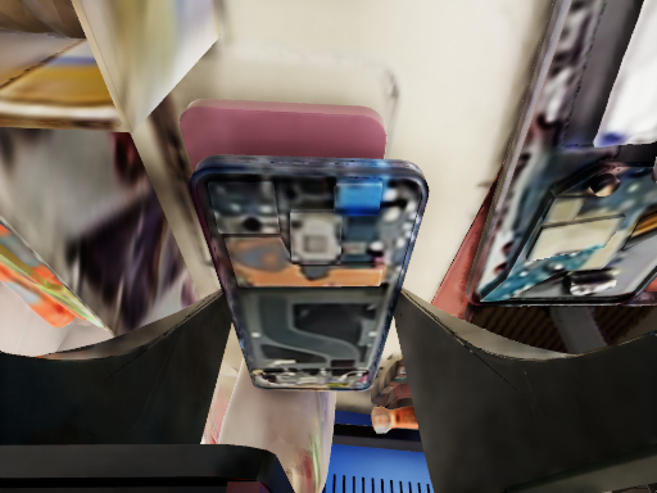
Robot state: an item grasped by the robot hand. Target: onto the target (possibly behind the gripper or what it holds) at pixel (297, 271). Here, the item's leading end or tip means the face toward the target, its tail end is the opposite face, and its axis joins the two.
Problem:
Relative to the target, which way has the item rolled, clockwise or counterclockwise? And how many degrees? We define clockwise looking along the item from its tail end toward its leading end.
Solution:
clockwise, 0.5 degrees
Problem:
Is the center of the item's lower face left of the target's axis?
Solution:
no
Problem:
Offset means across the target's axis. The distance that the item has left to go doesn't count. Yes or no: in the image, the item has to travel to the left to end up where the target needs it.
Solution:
Yes
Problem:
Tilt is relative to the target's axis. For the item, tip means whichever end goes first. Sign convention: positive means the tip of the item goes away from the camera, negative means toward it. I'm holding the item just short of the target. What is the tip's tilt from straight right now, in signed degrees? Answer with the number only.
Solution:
3.0
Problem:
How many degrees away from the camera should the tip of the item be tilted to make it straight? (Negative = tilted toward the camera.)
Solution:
-3.0°
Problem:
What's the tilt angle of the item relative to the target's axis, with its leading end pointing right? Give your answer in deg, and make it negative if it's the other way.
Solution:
-4.0
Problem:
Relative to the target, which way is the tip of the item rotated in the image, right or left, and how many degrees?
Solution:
Left, 4.0 degrees
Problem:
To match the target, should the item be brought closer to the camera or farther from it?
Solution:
Closer
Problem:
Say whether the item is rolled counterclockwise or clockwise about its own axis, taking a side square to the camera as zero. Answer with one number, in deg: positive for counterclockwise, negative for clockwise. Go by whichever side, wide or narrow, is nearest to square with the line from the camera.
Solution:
0.7
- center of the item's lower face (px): (312, 307)
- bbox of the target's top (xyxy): [181, 107, 384, 348]
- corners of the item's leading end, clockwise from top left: (189, 152), (430, 155), (369, 378), (256, 380)
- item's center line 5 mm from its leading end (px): (312, 316)
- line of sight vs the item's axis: 55.1 degrees
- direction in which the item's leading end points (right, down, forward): [-0.02, -0.70, 0.71]
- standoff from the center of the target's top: 15 mm
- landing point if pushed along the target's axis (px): (315, 281)
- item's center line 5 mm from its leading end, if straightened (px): (311, 316)
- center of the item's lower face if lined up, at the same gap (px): (294, 297)
